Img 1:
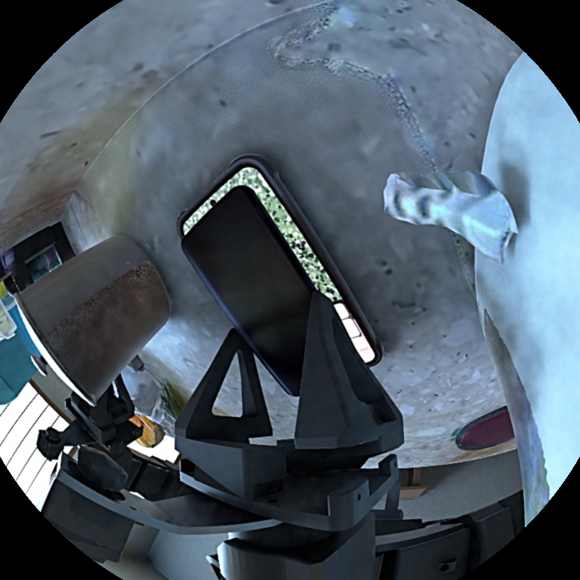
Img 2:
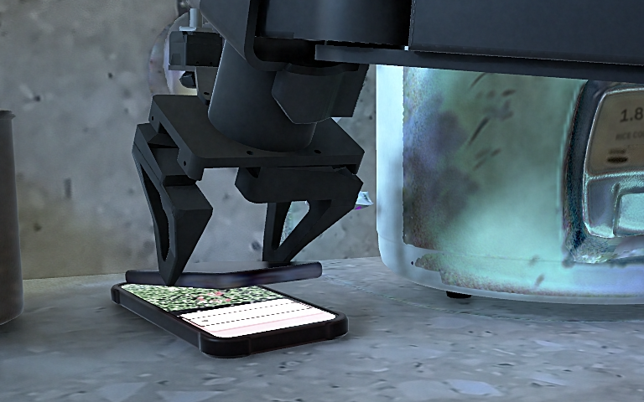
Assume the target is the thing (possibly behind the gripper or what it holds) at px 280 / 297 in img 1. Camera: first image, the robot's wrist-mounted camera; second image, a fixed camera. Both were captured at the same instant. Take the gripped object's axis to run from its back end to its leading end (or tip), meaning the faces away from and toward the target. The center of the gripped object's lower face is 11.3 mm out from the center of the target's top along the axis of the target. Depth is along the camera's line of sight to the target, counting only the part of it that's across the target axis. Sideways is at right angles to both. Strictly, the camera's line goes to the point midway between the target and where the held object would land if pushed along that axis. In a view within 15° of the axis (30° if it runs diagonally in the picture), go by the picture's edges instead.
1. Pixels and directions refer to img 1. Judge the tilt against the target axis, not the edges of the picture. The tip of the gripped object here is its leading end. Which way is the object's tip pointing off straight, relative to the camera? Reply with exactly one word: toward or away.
away
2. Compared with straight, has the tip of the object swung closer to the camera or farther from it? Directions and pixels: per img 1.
farther
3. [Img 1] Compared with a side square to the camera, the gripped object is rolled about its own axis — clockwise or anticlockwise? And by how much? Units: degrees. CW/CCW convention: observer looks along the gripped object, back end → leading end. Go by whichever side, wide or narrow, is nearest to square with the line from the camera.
clockwise, 21°
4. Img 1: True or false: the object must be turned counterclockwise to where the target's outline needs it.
False
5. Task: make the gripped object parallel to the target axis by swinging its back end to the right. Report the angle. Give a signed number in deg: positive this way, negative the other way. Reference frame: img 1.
6
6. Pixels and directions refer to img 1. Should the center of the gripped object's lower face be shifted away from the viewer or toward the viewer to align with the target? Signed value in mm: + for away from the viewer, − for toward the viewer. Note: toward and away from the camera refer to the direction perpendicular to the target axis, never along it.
-0.6
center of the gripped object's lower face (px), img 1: (274, 307)
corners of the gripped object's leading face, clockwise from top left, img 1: (185, 239), (248, 180), (368, 374), (293, 390)
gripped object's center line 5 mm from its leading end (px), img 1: (271, 311)
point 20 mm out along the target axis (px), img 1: (270, 315)
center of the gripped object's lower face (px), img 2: (217, 280)
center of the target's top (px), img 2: (218, 299)
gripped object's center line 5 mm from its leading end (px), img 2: (216, 272)
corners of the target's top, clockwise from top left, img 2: (104, 285), (219, 271), (357, 316), (217, 340)
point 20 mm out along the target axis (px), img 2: (217, 266)
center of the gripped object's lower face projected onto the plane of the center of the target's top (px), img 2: (217, 299)
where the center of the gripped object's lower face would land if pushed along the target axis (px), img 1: (280, 297)
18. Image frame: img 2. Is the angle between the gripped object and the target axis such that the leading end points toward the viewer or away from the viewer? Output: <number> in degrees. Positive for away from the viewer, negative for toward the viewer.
-7
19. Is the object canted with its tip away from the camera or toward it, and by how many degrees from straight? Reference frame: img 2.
Tip toward the camera, 7°
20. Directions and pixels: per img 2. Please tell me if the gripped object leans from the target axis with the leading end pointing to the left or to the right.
right
